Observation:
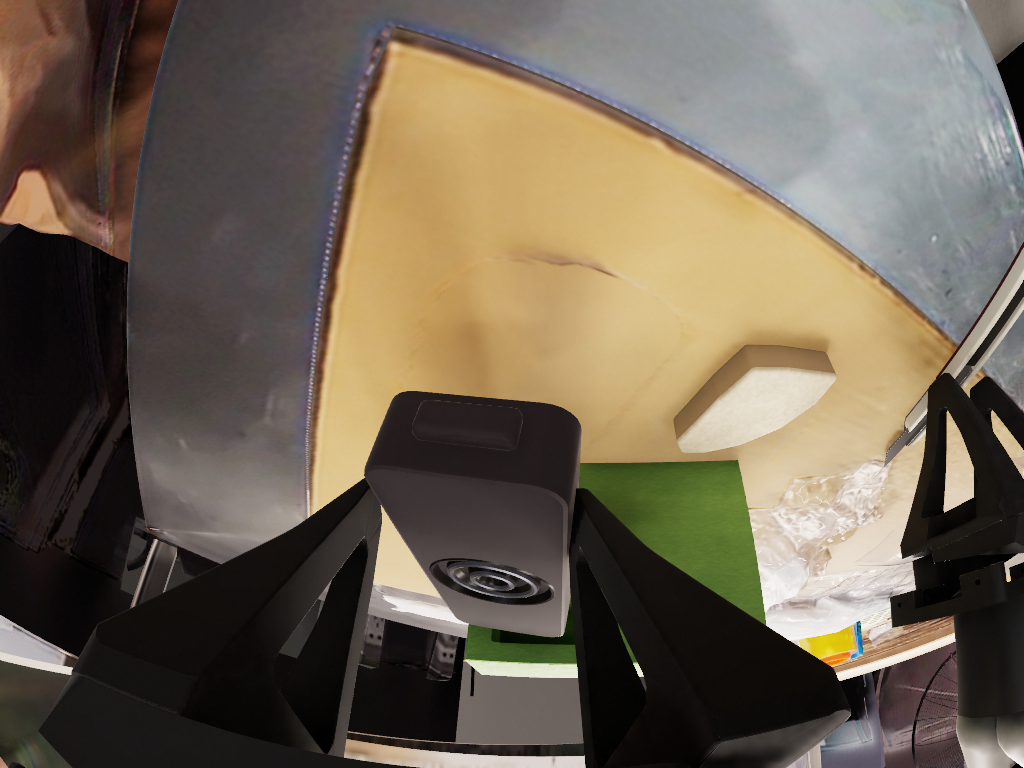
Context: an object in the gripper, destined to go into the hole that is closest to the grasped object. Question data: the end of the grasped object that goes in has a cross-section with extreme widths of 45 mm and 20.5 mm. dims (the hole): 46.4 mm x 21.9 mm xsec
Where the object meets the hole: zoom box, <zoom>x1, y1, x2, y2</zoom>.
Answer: <zoom>380, 400, 670, 690</zoom>
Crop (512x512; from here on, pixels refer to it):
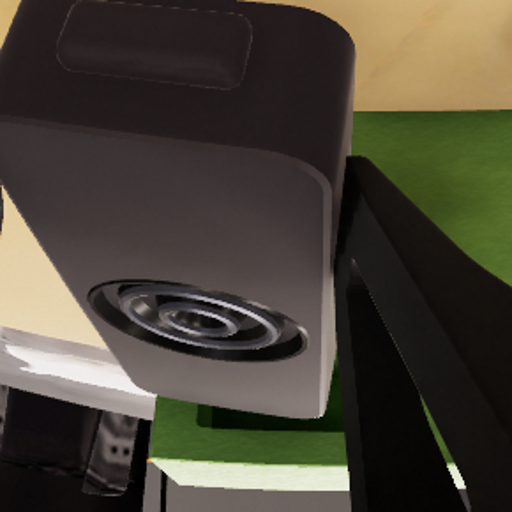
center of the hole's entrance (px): [295, 387]
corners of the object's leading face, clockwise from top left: [169, 320], [322, 342], [309, 421], [151, 395]
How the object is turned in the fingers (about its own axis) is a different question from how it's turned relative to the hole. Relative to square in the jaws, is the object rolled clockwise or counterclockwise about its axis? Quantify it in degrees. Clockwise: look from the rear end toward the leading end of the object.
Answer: 10° clockwise
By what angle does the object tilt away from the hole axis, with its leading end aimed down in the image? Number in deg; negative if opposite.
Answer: +1
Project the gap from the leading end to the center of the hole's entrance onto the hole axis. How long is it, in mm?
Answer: Can't tell exactly from nearly end-on: roughly 0 to 10 mm. A look from the side would settle it.
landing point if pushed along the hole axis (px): [238, 374]
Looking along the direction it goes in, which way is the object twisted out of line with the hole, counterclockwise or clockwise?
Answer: It's twisted 7° clockwise out of line.
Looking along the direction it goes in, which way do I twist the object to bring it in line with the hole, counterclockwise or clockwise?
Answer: Twist it 7° counterclockwise.
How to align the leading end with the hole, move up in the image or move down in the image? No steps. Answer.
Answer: down
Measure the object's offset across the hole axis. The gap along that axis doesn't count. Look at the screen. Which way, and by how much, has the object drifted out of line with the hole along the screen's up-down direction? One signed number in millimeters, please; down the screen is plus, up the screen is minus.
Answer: -3.9 mm
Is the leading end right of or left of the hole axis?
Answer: left
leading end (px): [237, 370]
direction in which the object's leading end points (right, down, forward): [0.09, 0.66, 0.74]
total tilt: 1°
